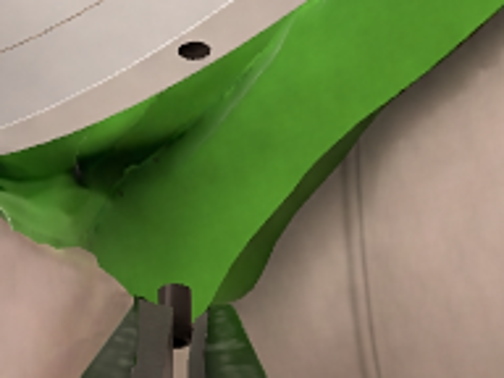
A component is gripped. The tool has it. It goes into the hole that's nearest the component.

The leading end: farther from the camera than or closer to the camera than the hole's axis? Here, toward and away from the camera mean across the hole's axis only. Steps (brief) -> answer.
Leading end at (174, 290), hole at (194, 50)
Gap along the axis ≈ 32.8 mm
Pushed straight in, it lands at (170, 69)
Its miss has a component of 17.9 px farther from the camera
Scale that way ≈ 4.06 px/mm
Offset = 17.9 / 4.06 = 4.4 mm
Answer: farther
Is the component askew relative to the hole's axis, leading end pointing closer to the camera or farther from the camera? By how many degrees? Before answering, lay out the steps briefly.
If it were straight, the component would be seen about 68° from end-on
It's seen about 64° from end-on
Its back end leans 68 - 64 = 4° closer to the camera, so its leading end points farther from the camera
Answer: farther, 4 degrees
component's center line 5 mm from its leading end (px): (175, 327)
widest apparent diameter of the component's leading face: 33 px
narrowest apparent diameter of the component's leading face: 14 px
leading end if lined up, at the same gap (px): (201, 276)
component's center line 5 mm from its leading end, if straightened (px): (175, 328)
